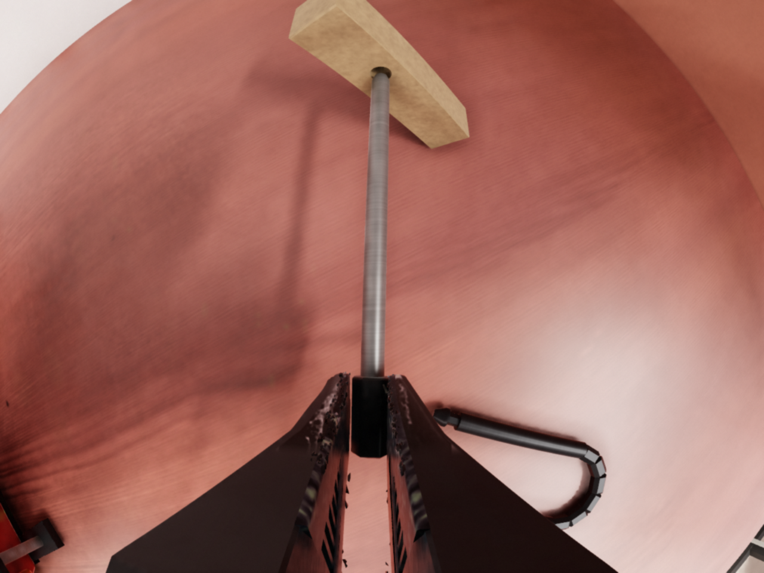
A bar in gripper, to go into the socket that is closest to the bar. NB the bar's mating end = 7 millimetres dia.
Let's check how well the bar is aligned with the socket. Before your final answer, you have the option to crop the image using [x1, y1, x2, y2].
[320, 40, 420, 140]
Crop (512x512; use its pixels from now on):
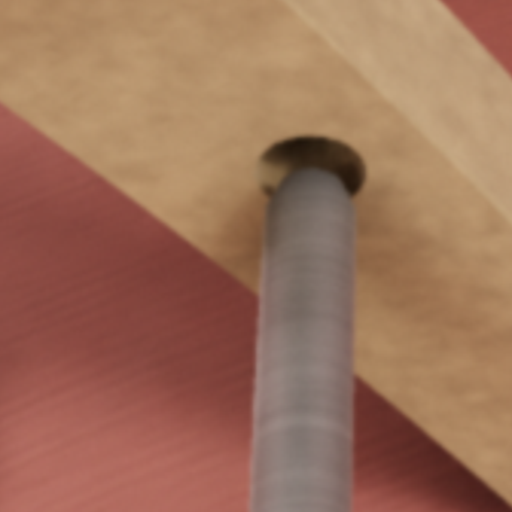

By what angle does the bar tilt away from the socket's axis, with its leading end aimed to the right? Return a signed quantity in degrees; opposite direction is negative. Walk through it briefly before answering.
Leading end at (311, 188)
20 mm back along its center line: (304, 380)
If it were straight, that would be at (311, 383)
The difference has a component of 6.4 px to the left
At about 14.07 px/mm, that's 6.4 / 14.07 = 0.5 mm
Its tail end leans asin(0.5 / 20) = 1° that way, so its leading end points to the right
Answer: 1

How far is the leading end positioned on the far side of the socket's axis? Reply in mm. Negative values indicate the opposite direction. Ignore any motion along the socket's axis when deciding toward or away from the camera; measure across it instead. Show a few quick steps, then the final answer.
Leading end at (311, 188), socket at (310, 173)
Gap along the axis ≈ 0.1 mm
Pushed straight in, it lands at (311, 187)
Its miss has a component of 14.2 px further from the camera
Scale that way ≈ 8.57 px/mm
Offset = 14.2 / 8.57 = 1.7 mm
Answer: 1.7

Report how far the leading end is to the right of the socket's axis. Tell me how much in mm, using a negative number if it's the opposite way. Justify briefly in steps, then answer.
Leading end at (311, 188), socket at (310, 173)
Gap along the axis ≈ 0.1 mm
Pushed straight in, it lands at (311, 187)
Its miss has a component of 1.1 px to the right
Scale that way ≈ 13.11 px/mm
Offset = 1.1 / 13.11 = 0.1 mm
Answer: 0.1

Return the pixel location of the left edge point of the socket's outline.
(254, 173)

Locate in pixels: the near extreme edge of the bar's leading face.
(311, 162)

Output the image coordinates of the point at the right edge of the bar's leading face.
(350, 189)

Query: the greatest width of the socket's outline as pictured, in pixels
112 px

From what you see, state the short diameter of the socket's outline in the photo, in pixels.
73 px

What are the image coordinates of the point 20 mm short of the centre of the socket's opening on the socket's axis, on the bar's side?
(310, 368)

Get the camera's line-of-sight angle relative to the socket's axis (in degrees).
46°

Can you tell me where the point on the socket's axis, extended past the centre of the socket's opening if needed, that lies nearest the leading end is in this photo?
(310, 174)
